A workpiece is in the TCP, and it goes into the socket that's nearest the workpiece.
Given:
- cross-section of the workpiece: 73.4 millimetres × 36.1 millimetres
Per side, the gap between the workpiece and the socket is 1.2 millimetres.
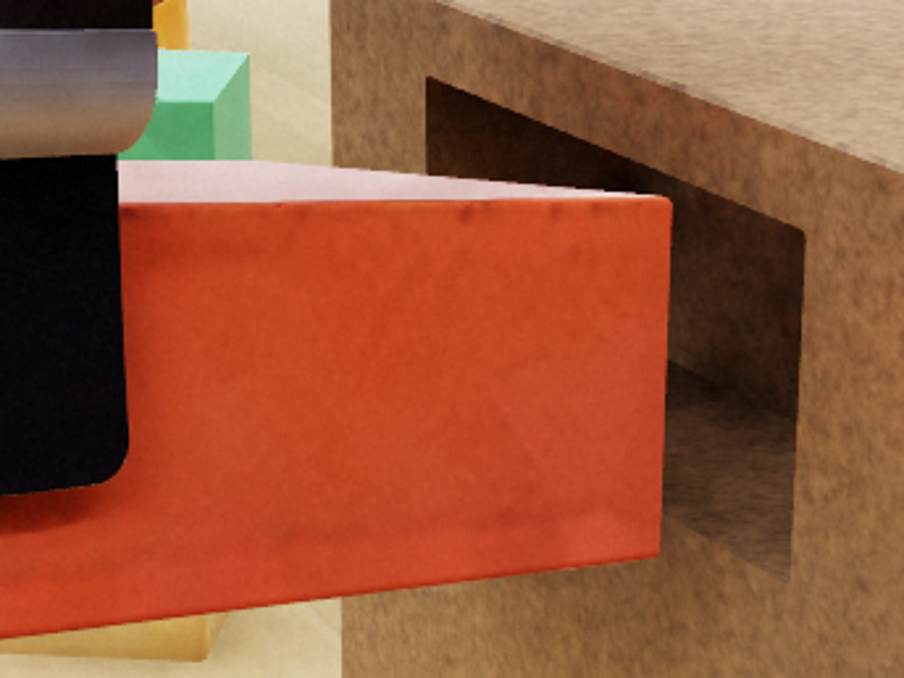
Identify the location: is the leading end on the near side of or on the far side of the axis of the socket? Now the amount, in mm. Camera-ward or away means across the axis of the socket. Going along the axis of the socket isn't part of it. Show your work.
Leading end at [440, 343], socket at [594, 312]
Gap along the axis ≈ 19.9 mm
Pushed straight in, it lands at [594, 314]
Its miss has a component of 0.7 px to the far side
Scale that way ≈ 4.65 px/mm
Offset = 0.7 / 4.65 = 0.2 mm
=> 0.2 mm to the far side
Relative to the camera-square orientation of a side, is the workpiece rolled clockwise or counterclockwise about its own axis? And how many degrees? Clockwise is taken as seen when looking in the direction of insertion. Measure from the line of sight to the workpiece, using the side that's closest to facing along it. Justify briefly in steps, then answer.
Across its leading end, its midline runs from [436, 507] to [444, 176]
Square to the camera, that would run from [449, 508] to [430, 176]
So it's rolled about 8° clockwise
=> 8° clockwise
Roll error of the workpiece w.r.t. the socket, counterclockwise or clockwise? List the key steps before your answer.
Across its leading end, its midline runs from [436, 507] to [444, 176]
Matched to the socket, that would run from [419, 500] to [461, 180]
So it's rolled about 10° counterclockwise
=> Counterclockwise
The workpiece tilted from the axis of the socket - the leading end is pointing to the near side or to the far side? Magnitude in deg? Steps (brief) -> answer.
If it were straight, the workpiece would be seen about 62° from end-on
It's seen about 53° from end-on
Its rear end leans 62 - 53 = 9° to the near side, so its leading end points to the far side
=> 9° to the far side
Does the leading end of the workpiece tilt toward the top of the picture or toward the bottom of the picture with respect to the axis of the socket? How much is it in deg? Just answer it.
6° down
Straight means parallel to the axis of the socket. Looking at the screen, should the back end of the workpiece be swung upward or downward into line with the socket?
downward
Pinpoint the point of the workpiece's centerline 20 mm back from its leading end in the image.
[287, 351]
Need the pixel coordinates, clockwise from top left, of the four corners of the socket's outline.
[425, 74], [806, 231], [789, 586], [427, 376]
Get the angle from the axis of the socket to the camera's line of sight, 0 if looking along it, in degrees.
59
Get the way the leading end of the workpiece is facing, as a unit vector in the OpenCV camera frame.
[0.76, -0.07, 0.64]
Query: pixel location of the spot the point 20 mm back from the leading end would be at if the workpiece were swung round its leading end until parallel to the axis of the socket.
[275, 374]
